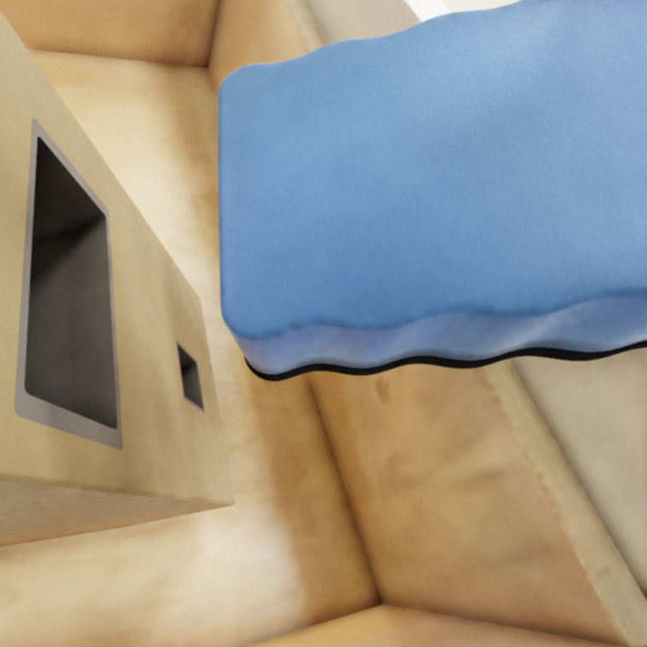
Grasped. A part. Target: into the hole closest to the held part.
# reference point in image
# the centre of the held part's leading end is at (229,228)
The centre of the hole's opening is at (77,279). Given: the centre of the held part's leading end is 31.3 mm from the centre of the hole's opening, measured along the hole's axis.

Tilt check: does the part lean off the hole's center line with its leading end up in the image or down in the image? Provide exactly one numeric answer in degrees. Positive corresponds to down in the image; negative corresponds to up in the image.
-10
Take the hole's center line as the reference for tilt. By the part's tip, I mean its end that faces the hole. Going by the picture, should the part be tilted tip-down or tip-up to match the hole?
tip-down
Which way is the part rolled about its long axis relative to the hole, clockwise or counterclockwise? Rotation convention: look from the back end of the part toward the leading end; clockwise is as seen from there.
Counterclockwise
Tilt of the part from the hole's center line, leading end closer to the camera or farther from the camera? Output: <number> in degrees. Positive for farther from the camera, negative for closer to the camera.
5
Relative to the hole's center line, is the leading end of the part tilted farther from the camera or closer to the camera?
Farther
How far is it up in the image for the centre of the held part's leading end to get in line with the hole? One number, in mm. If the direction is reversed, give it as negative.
0.5
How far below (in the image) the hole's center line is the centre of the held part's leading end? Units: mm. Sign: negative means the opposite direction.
0.5
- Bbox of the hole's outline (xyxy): [23, 132, 117, 430]
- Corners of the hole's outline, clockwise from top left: (37,132), (105,216), (117,430), (23,395)
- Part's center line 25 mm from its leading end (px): (375,205)
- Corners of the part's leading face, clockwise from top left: (213,77), (237,168), (244,372), (214,329)
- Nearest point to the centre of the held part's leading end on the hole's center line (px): (228,226)
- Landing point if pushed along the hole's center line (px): (78,281)
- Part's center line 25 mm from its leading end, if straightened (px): (370,179)
